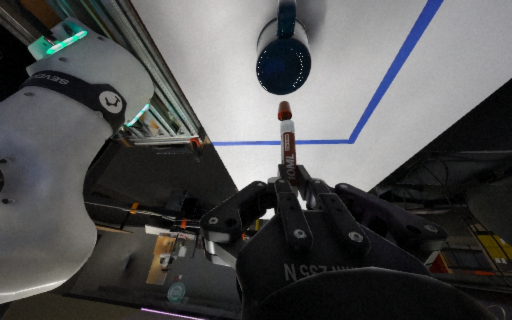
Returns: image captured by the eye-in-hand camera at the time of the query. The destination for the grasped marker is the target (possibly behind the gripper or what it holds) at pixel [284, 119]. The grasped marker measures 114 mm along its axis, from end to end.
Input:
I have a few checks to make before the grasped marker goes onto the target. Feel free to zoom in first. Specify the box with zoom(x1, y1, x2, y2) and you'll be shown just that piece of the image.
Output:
zoom(240, 80, 340, 180)
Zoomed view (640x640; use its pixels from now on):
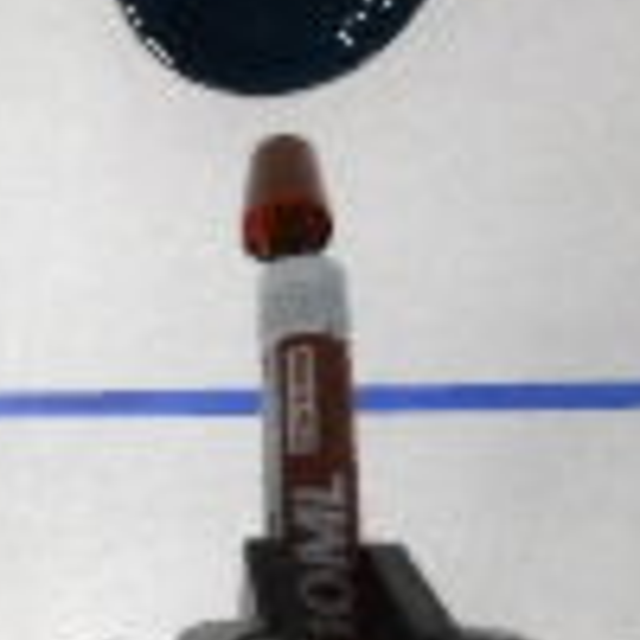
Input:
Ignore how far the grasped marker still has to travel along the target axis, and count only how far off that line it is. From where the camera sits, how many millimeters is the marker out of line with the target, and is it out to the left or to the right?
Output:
2.6 mm, to the right
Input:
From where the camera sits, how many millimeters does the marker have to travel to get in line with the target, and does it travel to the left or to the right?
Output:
2.6 mm, to the left
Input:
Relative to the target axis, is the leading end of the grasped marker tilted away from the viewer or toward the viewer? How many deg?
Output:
14° toward
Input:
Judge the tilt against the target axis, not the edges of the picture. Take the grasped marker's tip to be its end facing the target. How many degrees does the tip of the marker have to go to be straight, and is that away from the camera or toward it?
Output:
14°, away from the camera
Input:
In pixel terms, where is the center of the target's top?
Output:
x=286, y=250
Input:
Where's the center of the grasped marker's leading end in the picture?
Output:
x=301, y=279
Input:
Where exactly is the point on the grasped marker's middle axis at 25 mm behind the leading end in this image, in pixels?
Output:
x=306, y=392
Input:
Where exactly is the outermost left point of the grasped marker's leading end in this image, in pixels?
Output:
x=256, y=283
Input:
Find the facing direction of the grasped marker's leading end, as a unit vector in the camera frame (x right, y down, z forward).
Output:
[0.03, -0.94, 0.33]
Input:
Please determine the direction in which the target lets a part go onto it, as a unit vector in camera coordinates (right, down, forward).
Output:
[0.07, -0.83, 0.55]
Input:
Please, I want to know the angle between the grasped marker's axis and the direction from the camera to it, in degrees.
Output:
57
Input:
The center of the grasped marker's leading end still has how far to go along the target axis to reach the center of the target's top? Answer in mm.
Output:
6.0 mm
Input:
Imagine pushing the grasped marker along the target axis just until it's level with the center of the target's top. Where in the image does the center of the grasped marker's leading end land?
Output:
x=300, y=259
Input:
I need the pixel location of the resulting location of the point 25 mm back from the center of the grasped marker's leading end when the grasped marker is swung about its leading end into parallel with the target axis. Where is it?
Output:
x=306, y=374
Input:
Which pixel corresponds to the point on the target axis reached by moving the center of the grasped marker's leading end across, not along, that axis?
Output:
x=287, y=271
